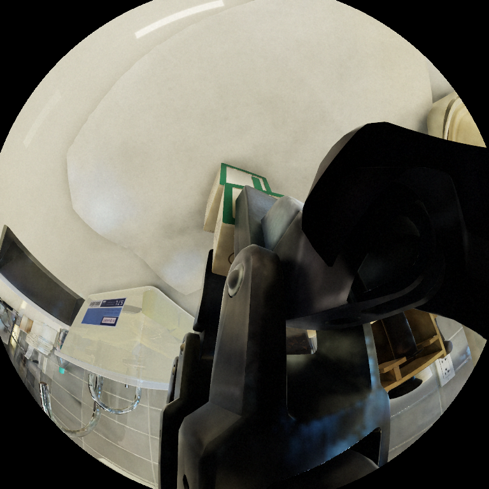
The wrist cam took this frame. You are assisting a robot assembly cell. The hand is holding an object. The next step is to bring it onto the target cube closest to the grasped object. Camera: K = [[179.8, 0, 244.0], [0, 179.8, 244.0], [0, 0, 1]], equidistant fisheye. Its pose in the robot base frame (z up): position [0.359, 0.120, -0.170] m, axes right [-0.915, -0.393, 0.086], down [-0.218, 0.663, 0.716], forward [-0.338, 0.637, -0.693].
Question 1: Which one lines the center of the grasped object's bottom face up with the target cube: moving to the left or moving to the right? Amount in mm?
left, 5.5 mm

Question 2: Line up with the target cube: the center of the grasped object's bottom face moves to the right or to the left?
left

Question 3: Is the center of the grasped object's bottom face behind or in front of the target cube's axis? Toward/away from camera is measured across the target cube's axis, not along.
in front

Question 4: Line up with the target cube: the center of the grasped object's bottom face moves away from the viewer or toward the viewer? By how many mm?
away, 2.6 mm

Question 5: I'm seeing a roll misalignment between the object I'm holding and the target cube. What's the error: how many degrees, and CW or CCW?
8° CCW

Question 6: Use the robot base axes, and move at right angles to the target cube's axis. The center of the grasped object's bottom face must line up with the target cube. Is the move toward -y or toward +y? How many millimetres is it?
+y, 4.9 mm

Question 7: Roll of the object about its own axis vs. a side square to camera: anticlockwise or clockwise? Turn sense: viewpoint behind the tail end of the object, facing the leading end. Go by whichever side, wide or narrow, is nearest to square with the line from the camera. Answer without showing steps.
clockwise

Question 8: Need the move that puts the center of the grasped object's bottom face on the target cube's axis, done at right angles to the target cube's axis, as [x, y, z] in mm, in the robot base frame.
[3.5, 4.9, 0.0]

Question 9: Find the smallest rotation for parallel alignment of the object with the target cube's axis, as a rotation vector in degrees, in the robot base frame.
[-1, -2, 0]

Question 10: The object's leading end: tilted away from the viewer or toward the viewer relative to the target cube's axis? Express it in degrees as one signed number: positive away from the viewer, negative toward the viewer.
+2

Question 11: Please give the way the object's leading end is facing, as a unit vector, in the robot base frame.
[-0.03, 0.02, -1.00]

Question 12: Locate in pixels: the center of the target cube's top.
(237, 216)

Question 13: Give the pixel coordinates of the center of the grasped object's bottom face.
(248, 214)

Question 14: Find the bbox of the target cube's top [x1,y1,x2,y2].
[202, 183, 276, 242]

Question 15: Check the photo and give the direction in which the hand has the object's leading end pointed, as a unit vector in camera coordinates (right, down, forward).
[-0.06, -0.70, 0.72]

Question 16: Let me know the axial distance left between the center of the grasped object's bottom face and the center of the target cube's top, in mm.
2.8 mm

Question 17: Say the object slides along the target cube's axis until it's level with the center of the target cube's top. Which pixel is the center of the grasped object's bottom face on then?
(247, 211)

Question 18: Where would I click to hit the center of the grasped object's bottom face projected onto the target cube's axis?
(238, 220)

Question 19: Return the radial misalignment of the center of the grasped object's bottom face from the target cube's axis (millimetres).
6.0 mm

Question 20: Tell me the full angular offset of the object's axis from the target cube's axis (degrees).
2°
